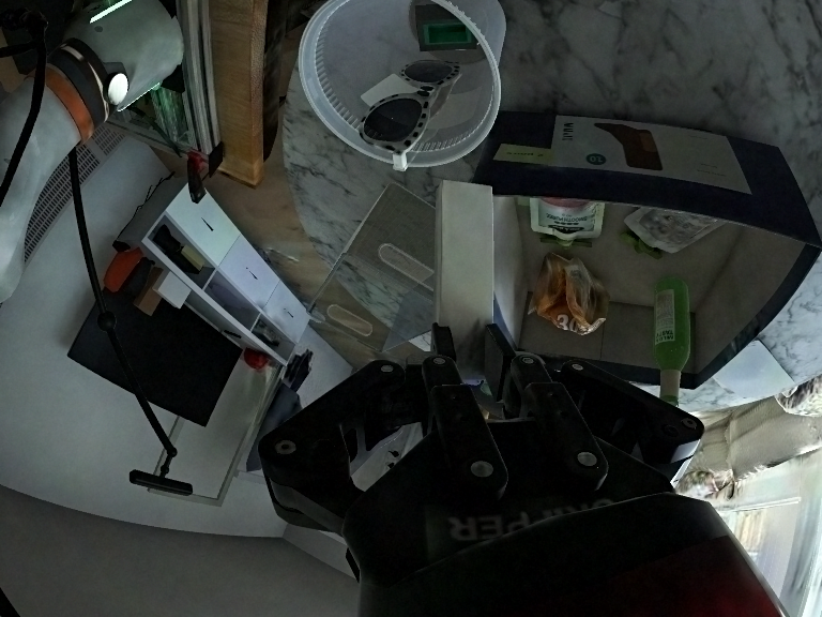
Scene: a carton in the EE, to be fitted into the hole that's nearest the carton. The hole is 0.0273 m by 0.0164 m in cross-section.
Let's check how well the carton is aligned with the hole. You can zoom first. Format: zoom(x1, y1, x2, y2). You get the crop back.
zoom(230, 0, 670, 440)
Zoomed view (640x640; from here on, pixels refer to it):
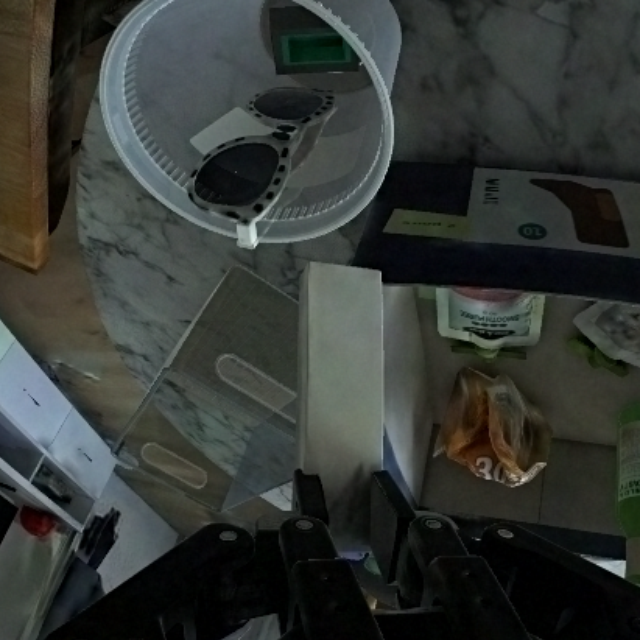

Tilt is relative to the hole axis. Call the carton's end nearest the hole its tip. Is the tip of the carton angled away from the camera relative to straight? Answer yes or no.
no

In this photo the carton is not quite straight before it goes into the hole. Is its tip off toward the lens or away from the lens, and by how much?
Toward the lens, 3.4°

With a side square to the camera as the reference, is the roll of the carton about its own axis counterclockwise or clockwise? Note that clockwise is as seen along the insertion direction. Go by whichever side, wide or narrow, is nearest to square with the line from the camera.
Clockwise

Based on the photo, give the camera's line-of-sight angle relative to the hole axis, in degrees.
37.7

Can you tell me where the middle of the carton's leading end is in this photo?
[339, 273]

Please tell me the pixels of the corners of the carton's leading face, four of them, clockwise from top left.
[308, 260], [381, 269], [367, 285], [298, 277]

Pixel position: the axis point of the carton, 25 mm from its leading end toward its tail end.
[340, 339]

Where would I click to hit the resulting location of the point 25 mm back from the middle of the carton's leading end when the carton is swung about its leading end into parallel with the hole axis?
[344, 338]

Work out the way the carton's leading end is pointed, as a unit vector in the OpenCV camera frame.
[0.03, -1.00, 0.08]

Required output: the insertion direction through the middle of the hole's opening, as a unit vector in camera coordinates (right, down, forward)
[-0.01, -0.99, 0.14]

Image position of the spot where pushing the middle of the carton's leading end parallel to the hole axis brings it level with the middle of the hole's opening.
[316, 48]

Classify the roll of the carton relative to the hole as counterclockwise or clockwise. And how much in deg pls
15.8° clockwise

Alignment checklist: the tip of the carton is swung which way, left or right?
right

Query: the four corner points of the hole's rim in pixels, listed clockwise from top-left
[286, 38], [345, 35], [345, 60], [289, 62]
